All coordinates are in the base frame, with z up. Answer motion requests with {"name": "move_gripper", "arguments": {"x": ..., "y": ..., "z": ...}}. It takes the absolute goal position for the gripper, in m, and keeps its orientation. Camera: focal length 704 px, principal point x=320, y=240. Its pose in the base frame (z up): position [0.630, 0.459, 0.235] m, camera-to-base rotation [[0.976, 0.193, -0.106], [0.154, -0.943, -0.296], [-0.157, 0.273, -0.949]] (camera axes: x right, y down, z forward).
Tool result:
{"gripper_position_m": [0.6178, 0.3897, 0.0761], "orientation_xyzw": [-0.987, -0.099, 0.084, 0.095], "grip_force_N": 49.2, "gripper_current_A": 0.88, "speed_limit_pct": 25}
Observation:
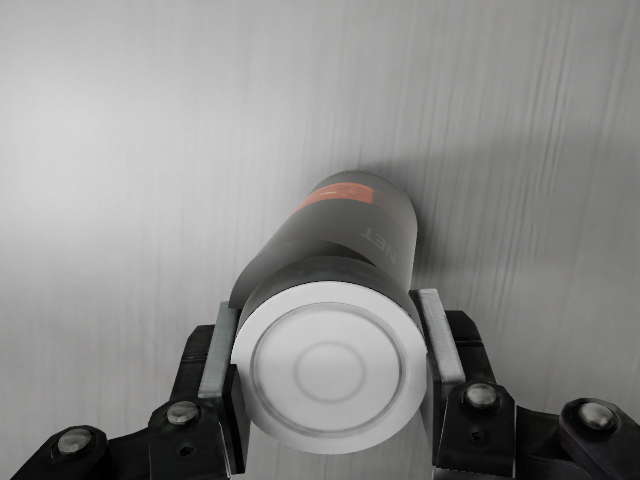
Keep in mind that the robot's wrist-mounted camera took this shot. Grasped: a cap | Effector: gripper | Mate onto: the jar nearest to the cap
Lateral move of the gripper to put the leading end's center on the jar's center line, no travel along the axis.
{"name": "move_gripper", "arguments": {"x": 0.6134, "y": 0.3907, "z": 0.0761}}
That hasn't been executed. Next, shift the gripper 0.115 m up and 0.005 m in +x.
{"name": "move_gripper", "arguments": {"x": 0.6228, "y": 0.3897, "z": 0.1911}}
